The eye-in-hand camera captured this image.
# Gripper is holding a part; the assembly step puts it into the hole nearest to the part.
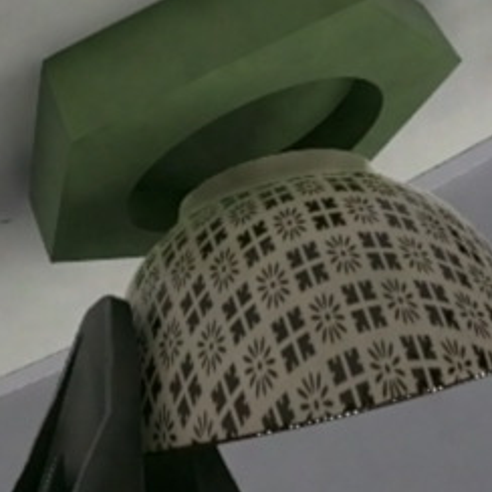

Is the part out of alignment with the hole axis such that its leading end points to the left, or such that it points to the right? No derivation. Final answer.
right
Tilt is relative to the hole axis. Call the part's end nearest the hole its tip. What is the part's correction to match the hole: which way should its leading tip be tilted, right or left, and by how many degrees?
Left, 12 degrees
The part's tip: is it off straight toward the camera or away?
Away, by 3°.
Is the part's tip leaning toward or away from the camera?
It's leaning away from the camera.
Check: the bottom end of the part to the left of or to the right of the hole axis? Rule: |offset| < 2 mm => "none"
none
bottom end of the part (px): (276, 192)
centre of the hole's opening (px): (259, 163)
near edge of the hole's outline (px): (231, 110)
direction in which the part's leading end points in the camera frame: [-0.21, -0.88, 0.42]
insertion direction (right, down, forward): [-0.42, -0.83, 0.37]
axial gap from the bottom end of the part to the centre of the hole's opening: 10 mm
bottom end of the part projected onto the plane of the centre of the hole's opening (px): (261, 162)
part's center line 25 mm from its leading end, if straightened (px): (318, 274)
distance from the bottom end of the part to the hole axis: 1 mm
